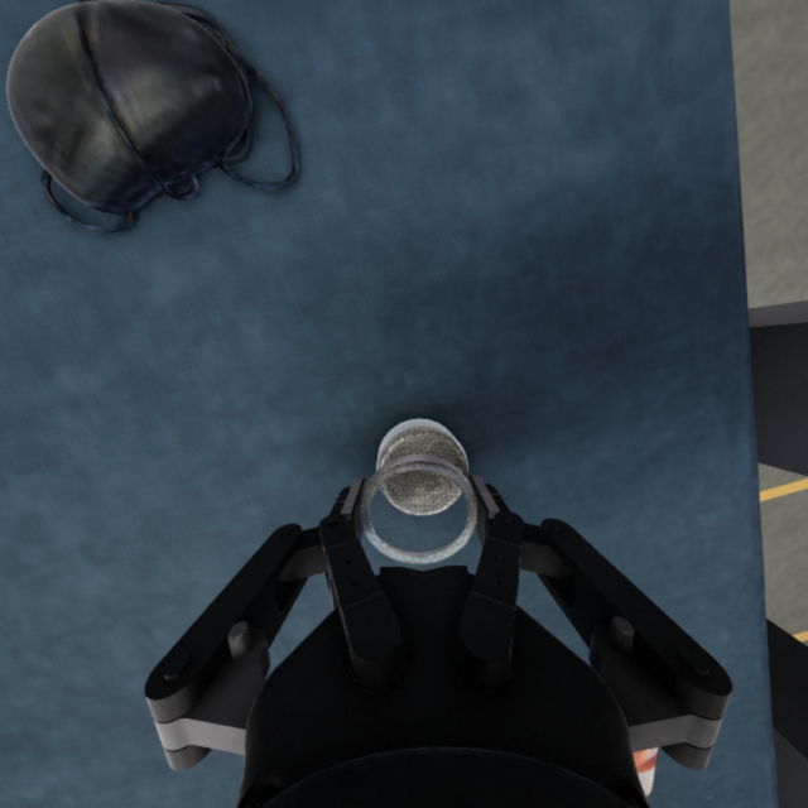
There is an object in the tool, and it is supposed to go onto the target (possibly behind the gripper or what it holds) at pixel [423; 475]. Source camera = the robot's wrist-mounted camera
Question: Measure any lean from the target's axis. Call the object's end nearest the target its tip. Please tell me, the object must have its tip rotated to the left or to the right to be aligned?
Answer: To the left.
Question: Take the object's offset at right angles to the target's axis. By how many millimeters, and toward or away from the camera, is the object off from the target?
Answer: 9.0 mm away from the camera.
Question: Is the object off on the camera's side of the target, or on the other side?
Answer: the other side
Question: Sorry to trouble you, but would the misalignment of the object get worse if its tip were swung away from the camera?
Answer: No
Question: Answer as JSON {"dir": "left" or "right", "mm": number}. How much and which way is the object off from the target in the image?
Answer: {"dir": "left", "mm": 7.3}
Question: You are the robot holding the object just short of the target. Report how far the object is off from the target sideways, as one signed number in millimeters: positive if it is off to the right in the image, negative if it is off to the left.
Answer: -7.3 mm
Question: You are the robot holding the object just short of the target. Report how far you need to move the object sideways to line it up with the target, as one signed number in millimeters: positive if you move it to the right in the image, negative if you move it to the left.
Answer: +7.3 mm
